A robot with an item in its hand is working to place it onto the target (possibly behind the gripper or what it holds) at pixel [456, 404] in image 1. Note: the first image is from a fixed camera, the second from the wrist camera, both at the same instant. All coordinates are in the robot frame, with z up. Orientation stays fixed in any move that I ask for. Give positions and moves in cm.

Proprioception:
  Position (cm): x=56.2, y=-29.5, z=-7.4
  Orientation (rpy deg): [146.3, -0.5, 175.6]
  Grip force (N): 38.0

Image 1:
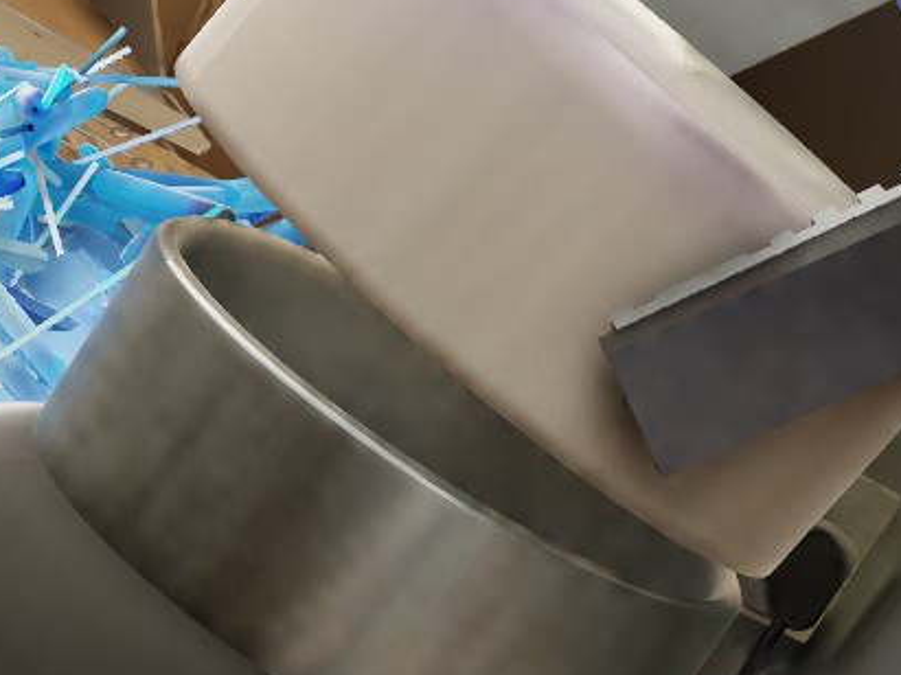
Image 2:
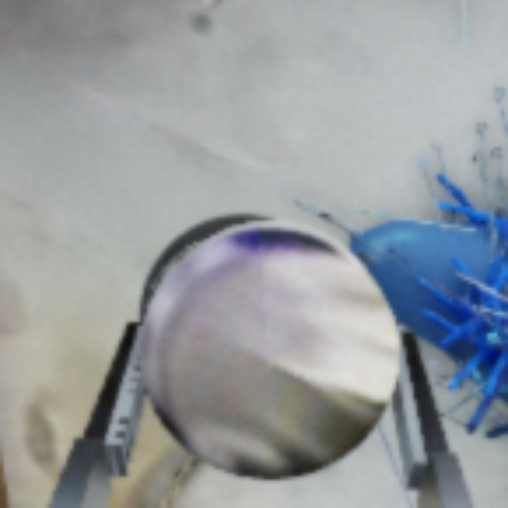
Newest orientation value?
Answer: [146.3, -0.5, 175.6]

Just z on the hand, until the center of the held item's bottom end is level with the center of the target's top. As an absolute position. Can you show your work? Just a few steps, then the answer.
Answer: Now at x=56.2, y=-29.5, z=-7.4
Move by x=0.0, y=0.0, z=-0.6
x: 56.2 + 0.0 = 56.2
y: -29.5 + 0.0 = -29.5
z: -7.4 - 0.6 = -8.0
Answer: x=56.2, y=-29.5, z=-8.0
